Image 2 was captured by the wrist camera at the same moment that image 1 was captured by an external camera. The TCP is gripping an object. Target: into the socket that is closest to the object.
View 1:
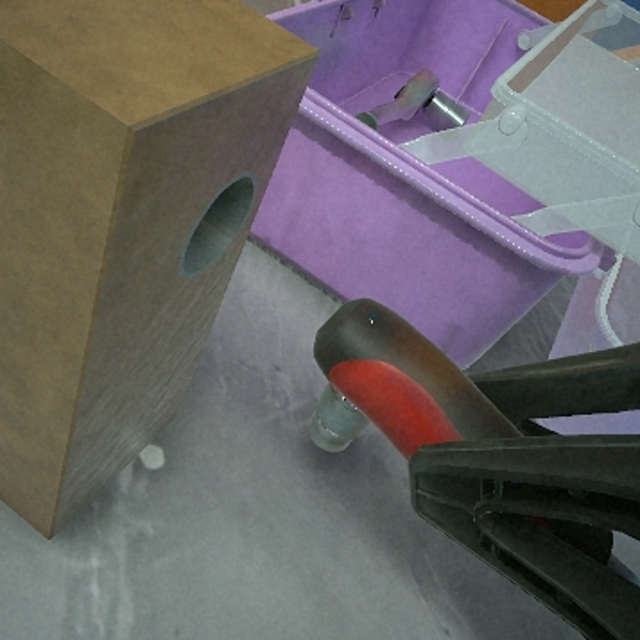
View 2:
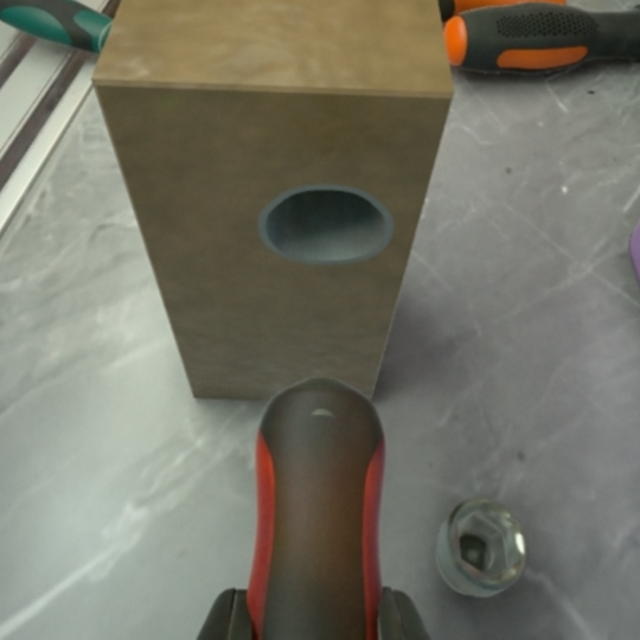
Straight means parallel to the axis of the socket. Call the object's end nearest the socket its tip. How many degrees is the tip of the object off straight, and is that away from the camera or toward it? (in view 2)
12°, toward the camera
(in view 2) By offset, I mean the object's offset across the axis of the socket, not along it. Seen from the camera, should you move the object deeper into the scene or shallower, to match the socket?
Shallower
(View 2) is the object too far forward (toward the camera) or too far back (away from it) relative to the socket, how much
too far back, 2 mm
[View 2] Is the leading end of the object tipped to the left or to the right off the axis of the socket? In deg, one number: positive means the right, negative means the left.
1
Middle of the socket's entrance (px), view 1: (220, 226)
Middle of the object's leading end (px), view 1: (331, 315)
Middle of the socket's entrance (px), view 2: (326, 228)
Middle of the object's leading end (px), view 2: (323, 382)
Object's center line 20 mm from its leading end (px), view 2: (317, 523)
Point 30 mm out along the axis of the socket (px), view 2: (324, 383)
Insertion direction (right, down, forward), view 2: [0.03, -0.77, 0.64]
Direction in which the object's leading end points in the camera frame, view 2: [0.05, -0.88, 0.47]
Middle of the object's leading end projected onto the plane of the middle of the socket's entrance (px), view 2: (325, 236)
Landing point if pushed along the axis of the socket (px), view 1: (216, 235)
